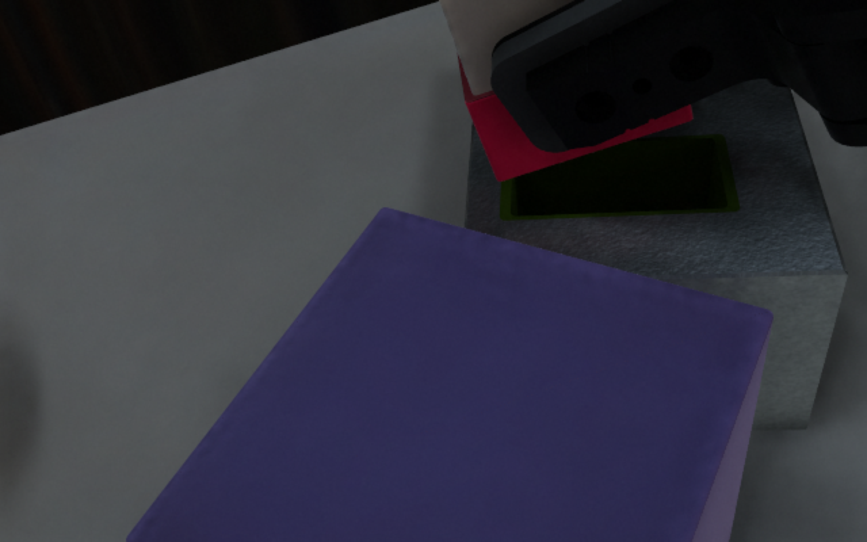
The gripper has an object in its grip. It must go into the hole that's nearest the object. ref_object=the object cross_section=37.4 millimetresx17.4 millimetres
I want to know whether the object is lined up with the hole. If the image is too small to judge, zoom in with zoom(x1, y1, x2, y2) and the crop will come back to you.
zoom(390, 0, 850, 460)
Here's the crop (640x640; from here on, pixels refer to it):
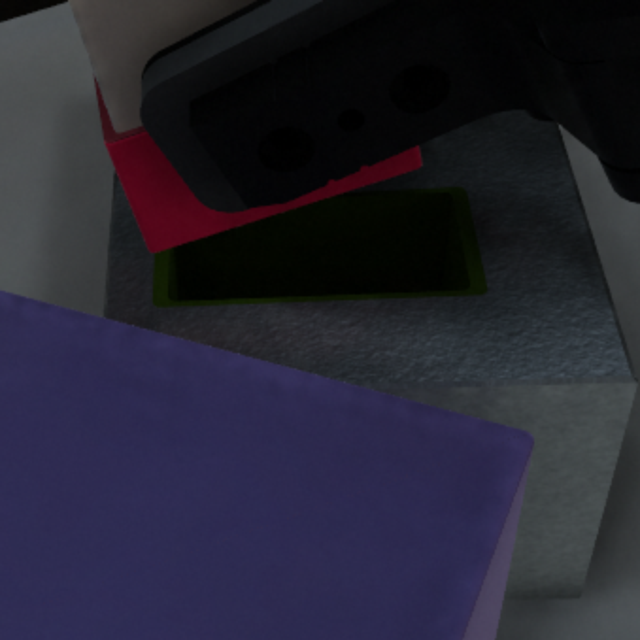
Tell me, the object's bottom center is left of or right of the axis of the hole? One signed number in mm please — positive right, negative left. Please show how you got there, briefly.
Bottom at [272, 173], hole at [313, 245]
Gap along the axis ≈ 13.9 mm
Pushed straight in, it lands at [273, 250]
Its miss has a component of 39.9 px left
Scale that way ≈ 7.06 px/mm
Offset = 39.9 / 7.06 = 5.7 mm
Final answer: -5.7
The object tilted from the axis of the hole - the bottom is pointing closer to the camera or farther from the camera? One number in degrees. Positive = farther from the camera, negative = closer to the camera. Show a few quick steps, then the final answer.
If it were straight, the object would be seen about 53° from end-on
It's seen about 52° from end-on
Its rear end leans 53 - 52 = 1° closer to the camera, so its bottom points farther from the camera
Final answer: 1
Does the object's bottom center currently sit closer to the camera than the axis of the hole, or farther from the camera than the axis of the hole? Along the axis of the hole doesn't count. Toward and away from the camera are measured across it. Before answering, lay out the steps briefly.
Bottom at [272, 173], hole at [313, 245]
Gap along the axis ≈ 13.9 mm
Pushed straight in, it lands at [273, 250]
Its miss has a component of 4.8 px closer to the camera
Scale that way ≈ 4.55 px/mm
Offset = 4.8 / 4.55 = 1.1 mm
Final answer: Closer
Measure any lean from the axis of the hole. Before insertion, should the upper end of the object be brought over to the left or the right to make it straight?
right
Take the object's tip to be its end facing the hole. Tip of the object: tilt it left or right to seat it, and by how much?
Left by 13°
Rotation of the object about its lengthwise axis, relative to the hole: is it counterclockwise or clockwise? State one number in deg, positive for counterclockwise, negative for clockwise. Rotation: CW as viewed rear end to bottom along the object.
8
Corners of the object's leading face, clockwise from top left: [135, 178], [391, 93], [424, 167], [149, 255]
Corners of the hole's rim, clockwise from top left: [170, 205], [451, 192], [471, 289], [167, 301]
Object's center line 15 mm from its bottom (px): [245, 85]
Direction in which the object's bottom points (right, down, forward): [0.34, 0.65, 0.68]
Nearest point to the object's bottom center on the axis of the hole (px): [314, 167]
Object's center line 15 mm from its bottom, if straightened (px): [271, 79]
